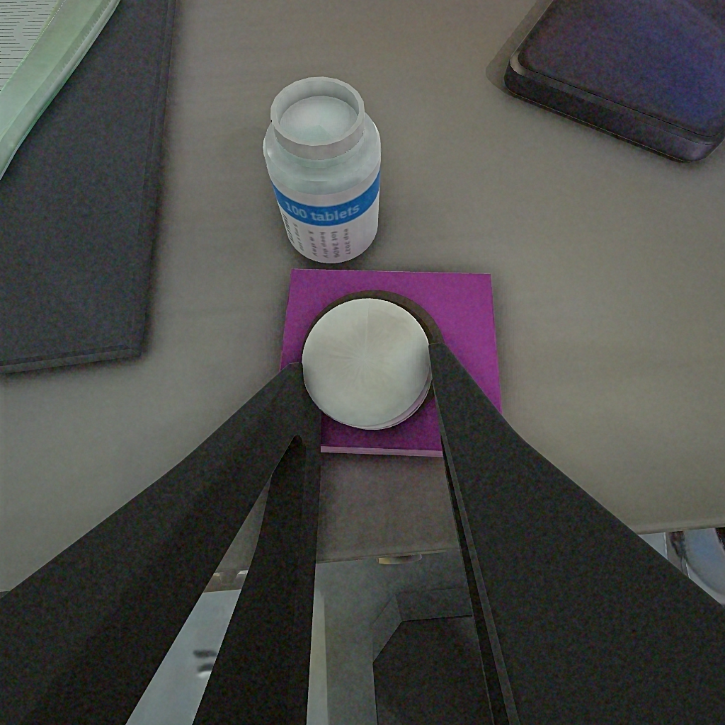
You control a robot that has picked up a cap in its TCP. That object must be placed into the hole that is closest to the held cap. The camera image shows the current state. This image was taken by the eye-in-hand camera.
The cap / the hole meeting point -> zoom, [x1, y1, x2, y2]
[200, 270, 510, 580]
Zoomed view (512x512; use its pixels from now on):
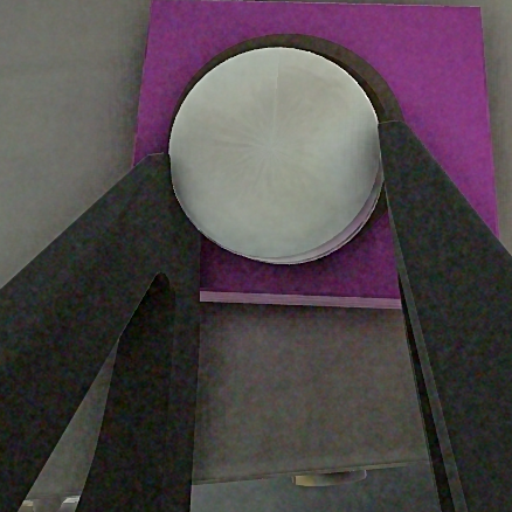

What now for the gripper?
Tilt the cap's back end 8° right and 8° farther from the camera, pivoting on its lower end. Move the cap 5.1 mm farther from the camera. Then push it straight in.
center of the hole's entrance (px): [287, 138]
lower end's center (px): [285, 165]
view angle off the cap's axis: 13°
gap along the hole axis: 2.9 mm
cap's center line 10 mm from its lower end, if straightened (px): [285, 140]
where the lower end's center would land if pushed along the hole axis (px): [284, 171]
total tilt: 12°
